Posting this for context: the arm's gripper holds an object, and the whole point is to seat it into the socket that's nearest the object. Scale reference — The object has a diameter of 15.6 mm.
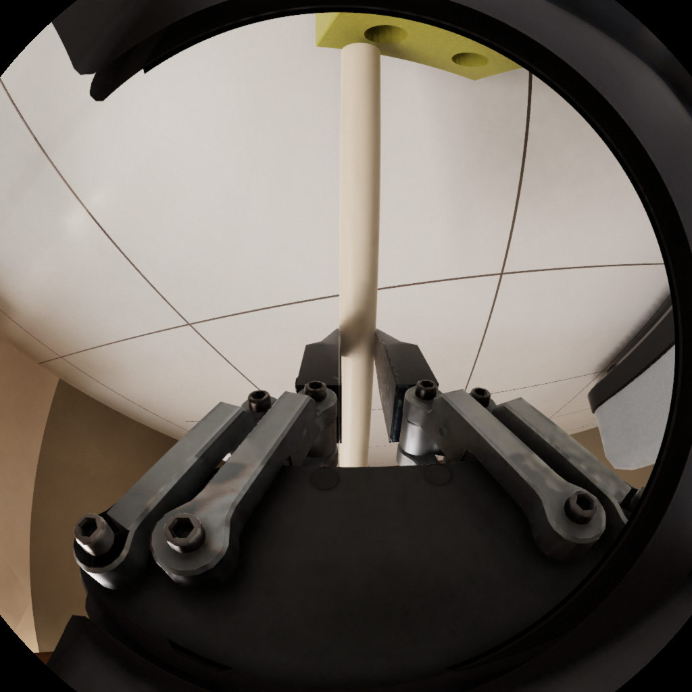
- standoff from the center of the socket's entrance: 9 mm
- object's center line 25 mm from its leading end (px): x=360, y=100

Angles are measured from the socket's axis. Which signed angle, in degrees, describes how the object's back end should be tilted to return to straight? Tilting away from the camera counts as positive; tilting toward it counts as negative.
+6°

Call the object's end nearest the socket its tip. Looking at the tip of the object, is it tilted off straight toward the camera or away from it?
Away
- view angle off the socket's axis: 60°
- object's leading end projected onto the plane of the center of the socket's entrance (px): x=360, y=36
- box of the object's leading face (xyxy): [341, 42, 380, 60]
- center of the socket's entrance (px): x=385, y=34
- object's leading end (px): x=360, y=52

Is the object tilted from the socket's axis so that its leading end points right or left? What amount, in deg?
1° right
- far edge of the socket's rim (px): x=385, y=43
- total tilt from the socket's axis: 6°
